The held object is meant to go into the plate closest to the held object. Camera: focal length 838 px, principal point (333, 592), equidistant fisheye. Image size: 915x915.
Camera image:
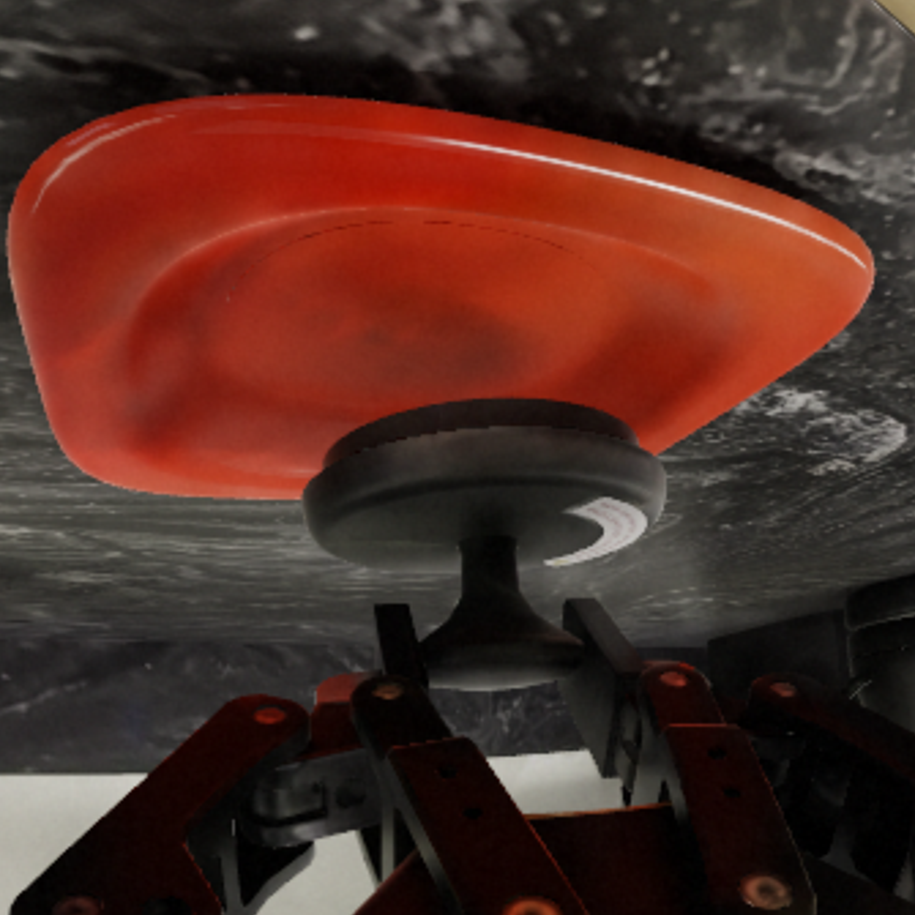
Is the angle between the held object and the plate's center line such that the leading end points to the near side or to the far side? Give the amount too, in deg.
1 degree to the far side
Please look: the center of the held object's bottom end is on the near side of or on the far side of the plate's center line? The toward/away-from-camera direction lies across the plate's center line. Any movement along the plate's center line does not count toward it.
Far side
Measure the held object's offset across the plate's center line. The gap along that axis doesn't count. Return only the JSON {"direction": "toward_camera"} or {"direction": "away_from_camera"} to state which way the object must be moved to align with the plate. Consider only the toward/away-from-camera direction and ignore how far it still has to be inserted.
{"direction": "toward_camera"}
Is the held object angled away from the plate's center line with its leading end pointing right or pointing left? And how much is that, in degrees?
1 degree right
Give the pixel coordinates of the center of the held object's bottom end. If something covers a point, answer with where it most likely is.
(481, 463)
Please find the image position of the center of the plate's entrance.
(416, 397)
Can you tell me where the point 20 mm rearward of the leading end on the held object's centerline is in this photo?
(488, 556)
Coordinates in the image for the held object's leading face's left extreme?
(324, 475)
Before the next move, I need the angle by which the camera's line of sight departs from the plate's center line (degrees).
66
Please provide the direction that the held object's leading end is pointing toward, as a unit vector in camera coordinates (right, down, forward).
[-0.03, -0.98, 0.20]
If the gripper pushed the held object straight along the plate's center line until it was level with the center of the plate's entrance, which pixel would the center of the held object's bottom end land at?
(476, 414)
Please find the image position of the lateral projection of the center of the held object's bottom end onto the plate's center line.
(420, 449)
